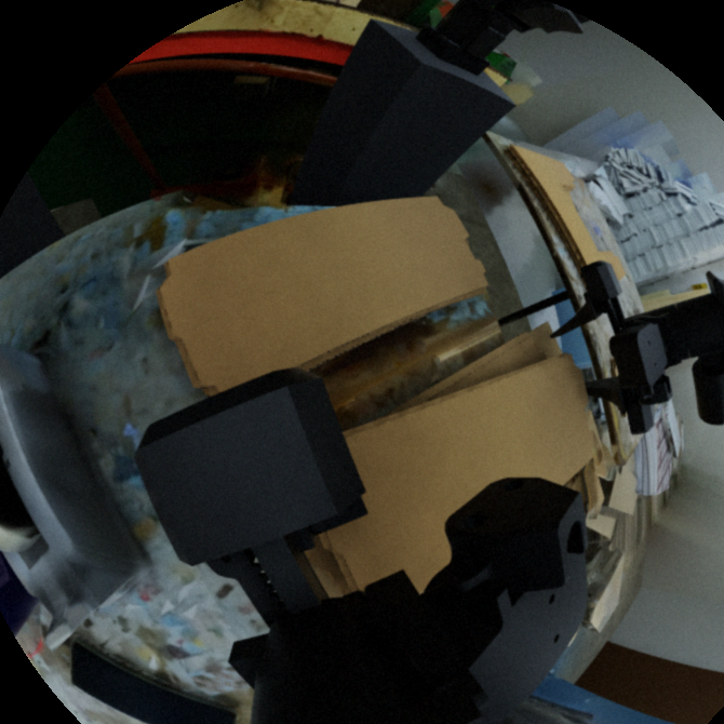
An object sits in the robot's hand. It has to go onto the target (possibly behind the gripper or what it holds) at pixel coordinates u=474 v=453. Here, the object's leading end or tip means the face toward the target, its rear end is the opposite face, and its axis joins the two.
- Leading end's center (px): [500, 454]
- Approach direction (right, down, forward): [-0.46, 0.08, 0.89]
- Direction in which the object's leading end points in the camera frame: [-0.43, 0.08, 0.90]
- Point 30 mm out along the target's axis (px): [500, 454]
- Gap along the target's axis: 20.7 mm
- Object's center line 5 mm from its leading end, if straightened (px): [505, 454]
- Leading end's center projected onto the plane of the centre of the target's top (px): [483, 453]
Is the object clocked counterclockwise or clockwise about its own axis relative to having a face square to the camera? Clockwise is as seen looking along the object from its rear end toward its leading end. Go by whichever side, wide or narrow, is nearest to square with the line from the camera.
Counterclockwise
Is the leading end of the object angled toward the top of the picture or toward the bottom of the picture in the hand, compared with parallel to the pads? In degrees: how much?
Can't tell exactly from this view: somewhere between 33 deg up and 9 deg down. I'd look again from closer, or from another side.
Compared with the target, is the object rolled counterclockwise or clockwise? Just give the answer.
Clockwise
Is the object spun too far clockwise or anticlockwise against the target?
clockwise
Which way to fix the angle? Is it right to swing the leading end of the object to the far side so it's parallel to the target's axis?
No
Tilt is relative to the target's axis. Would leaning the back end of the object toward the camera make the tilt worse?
Yes
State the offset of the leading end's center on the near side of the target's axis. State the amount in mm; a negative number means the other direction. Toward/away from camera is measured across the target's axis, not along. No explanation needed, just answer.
-10.1
